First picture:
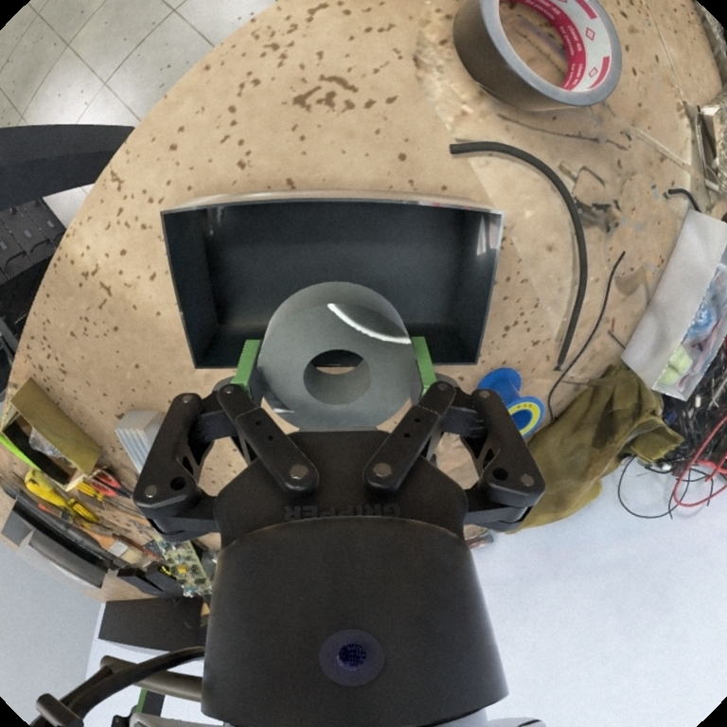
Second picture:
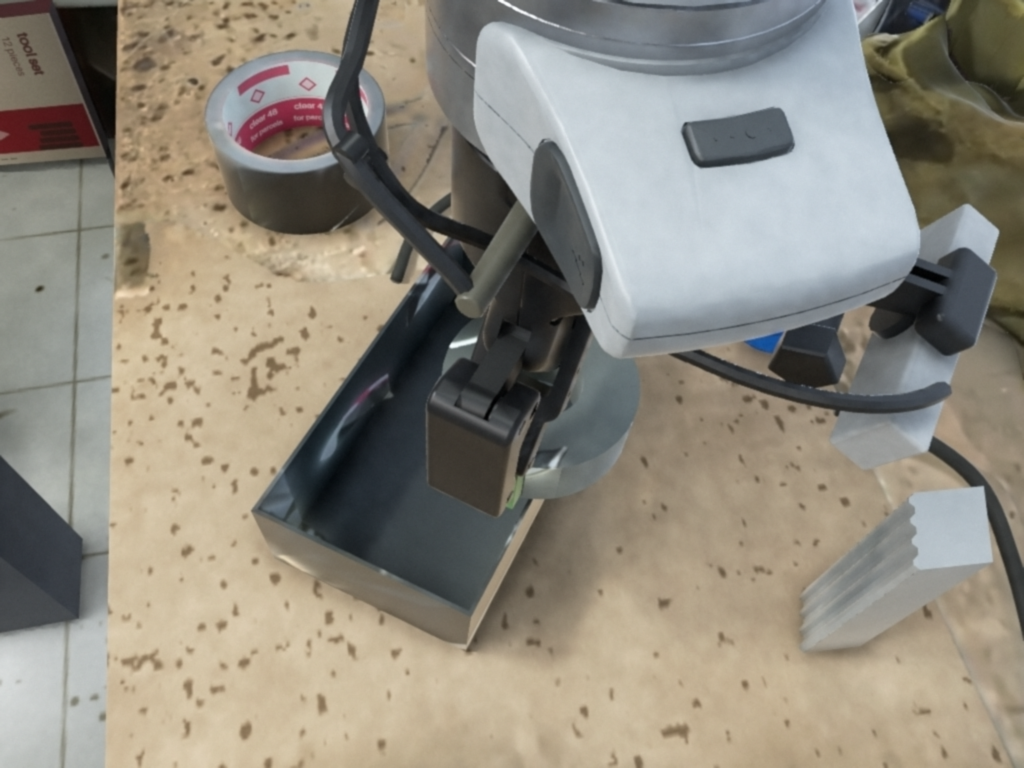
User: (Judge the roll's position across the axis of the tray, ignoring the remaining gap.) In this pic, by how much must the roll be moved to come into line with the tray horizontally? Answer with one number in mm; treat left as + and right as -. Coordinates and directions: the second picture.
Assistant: +31 mm

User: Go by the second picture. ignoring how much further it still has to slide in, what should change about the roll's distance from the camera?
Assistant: make it farther
